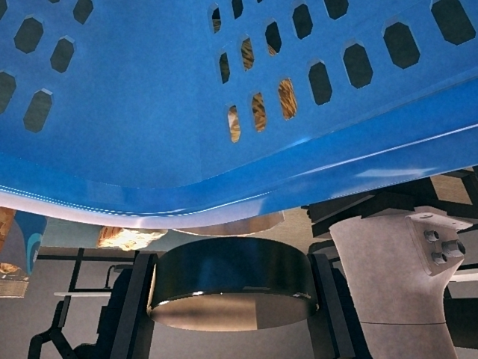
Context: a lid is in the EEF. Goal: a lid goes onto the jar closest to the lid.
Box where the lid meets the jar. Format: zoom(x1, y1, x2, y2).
zoom(90, 109, 340, 359)
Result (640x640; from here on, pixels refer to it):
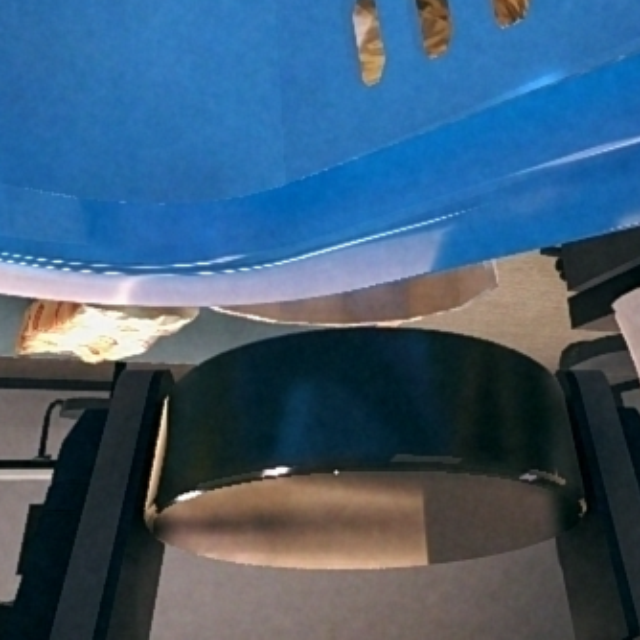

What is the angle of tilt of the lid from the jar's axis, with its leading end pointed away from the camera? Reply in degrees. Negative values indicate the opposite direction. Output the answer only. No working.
+14

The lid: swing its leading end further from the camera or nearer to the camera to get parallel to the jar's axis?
nearer

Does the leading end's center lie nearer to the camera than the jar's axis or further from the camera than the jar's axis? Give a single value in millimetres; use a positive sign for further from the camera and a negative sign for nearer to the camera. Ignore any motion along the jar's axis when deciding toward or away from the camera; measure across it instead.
-0.5

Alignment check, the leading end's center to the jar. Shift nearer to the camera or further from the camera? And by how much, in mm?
further, 0.5 mm
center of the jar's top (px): (339, 288)
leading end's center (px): (366, 413)
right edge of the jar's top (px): (496, 287)
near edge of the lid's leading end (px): (370, 322)
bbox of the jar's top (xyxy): [177, 230, 498, 325]
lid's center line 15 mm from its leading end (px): (367, 512)
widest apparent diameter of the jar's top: 321 px
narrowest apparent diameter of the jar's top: 96 px
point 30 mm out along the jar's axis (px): (337, 469)
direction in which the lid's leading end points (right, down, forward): [-0.03, -0.77, 0.64]
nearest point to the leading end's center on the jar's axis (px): (338, 414)
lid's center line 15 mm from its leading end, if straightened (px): (366, 515)
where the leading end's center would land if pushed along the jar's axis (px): (365, 287)
